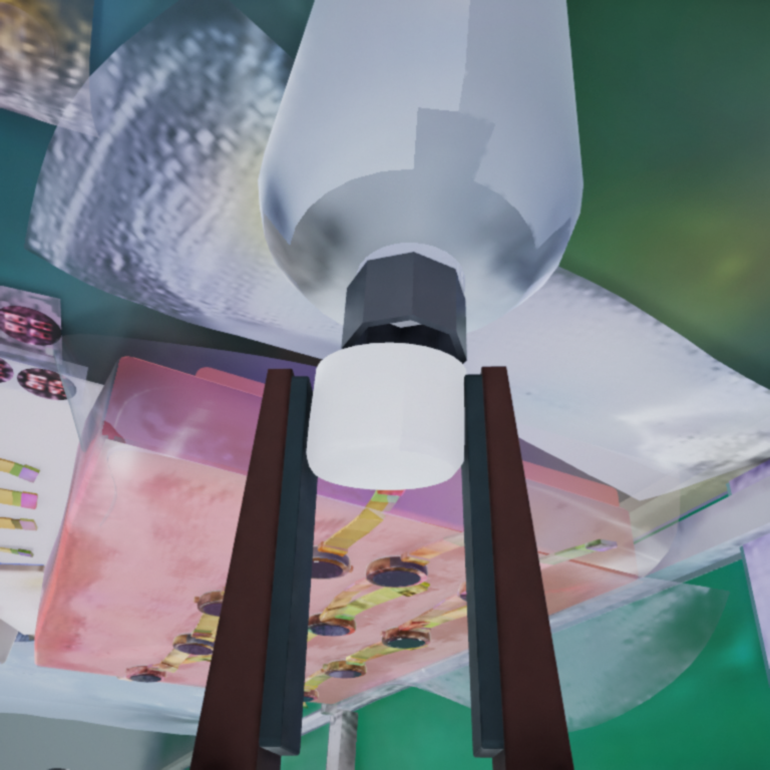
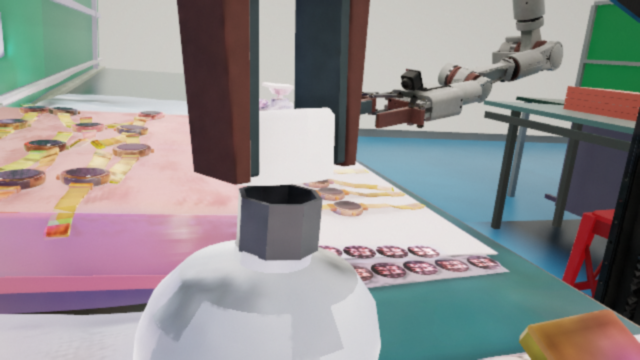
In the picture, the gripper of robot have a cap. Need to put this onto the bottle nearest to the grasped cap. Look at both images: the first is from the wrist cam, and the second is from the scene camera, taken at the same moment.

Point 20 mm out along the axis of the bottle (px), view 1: (401, 448)
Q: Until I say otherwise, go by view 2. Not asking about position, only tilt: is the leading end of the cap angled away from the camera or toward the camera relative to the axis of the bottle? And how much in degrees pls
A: Toward, 8°
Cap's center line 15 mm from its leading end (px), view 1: (389, 452)
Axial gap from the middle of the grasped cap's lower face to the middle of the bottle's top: 3 mm
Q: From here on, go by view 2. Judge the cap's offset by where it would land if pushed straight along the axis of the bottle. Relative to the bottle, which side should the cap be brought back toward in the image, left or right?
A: Left
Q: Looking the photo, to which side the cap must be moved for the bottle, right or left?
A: Left
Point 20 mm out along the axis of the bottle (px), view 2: (285, 121)
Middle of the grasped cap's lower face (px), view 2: (283, 178)
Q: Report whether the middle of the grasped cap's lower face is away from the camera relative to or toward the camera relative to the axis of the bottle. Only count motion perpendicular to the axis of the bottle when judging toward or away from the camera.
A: Away
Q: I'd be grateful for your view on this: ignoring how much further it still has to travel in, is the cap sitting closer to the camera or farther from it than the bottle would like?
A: farther
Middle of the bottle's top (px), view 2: (280, 193)
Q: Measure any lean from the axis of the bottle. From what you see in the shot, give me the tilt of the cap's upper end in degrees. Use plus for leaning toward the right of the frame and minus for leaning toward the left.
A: -8°
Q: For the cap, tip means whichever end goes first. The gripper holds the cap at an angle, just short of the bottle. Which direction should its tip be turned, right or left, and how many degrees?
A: Left, 8 degrees
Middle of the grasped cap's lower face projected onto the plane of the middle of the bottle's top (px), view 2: (282, 190)
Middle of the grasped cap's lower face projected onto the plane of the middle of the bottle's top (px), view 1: (391, 360)
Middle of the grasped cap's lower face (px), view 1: (391, 375)
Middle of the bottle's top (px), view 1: (405, 354)
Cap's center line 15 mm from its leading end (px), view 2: (280, 124)
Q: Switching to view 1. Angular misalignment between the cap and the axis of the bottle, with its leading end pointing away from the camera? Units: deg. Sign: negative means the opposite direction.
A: -11
